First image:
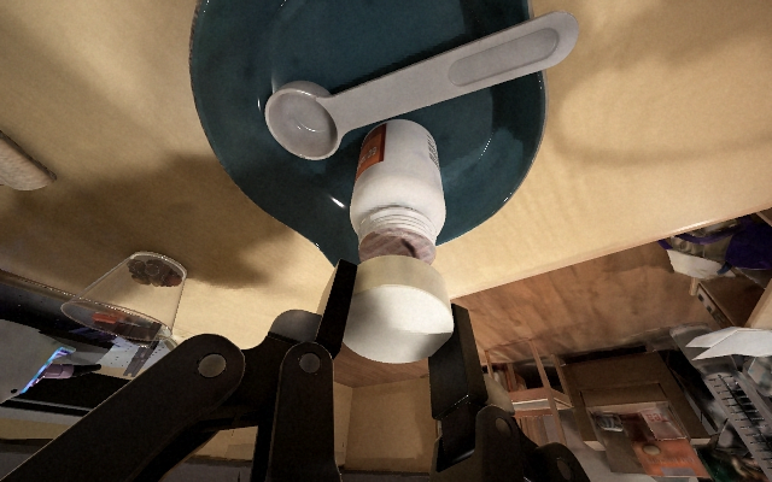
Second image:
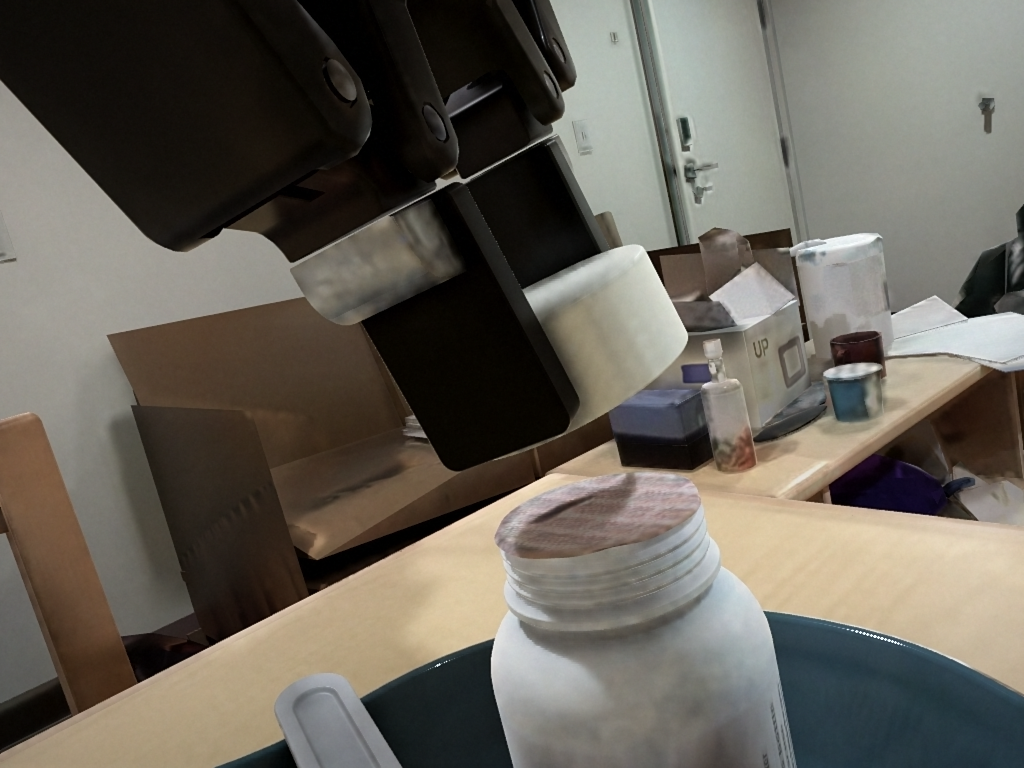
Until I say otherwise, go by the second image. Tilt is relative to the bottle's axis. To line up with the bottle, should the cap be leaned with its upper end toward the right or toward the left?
Its upper end should be leaned toward the right.

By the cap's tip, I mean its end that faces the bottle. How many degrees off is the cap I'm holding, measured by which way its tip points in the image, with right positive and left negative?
15°

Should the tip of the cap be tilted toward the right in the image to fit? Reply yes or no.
no

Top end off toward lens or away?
toward

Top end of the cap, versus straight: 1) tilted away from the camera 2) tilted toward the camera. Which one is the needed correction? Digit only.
1

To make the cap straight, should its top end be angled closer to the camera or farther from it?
It should be angled farther from the camera.
